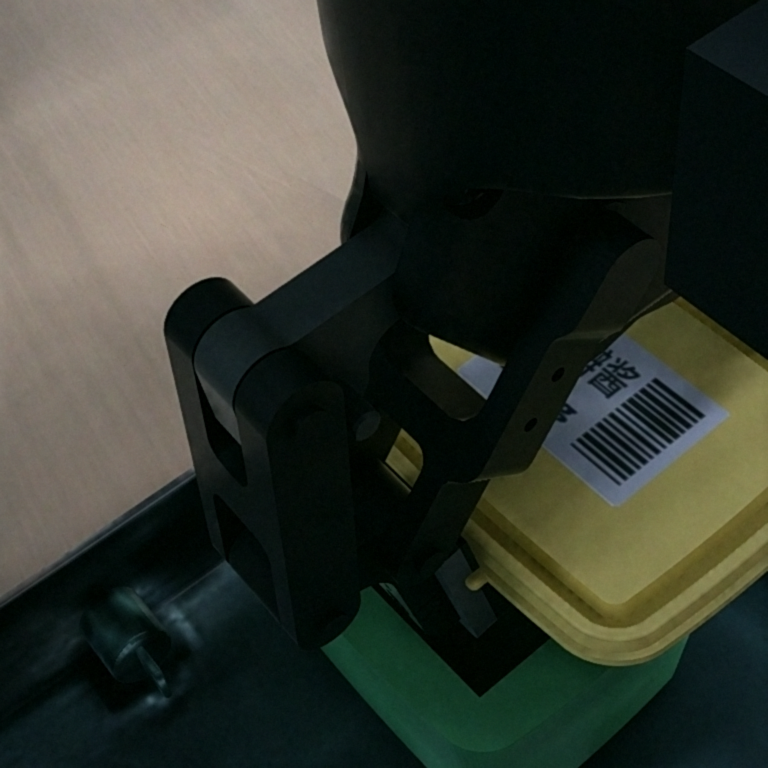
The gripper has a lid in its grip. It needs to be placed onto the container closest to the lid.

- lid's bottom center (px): (578, 421)
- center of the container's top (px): (466, 515)
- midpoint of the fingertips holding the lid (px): (587, 507)
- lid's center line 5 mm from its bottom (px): (578, 405)
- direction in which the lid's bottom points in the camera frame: [0.11, 0.61, 0.78]
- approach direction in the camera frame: [0.11, 0.62, 0.77]
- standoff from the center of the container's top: 0.020 m
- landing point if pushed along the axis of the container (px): (577, 482)
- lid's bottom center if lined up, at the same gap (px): (460, 456)

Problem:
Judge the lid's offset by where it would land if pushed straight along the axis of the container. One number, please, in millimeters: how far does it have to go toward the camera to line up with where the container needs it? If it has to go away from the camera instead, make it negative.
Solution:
+7 mm

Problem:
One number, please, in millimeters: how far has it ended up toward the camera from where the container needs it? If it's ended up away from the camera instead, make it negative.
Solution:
-7 mm

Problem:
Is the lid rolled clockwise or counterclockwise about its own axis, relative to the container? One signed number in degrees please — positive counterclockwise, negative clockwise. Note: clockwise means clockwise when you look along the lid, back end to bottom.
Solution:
1

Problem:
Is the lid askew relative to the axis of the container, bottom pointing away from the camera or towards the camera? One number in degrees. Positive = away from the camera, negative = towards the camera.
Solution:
1
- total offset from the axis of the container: 0.023 m
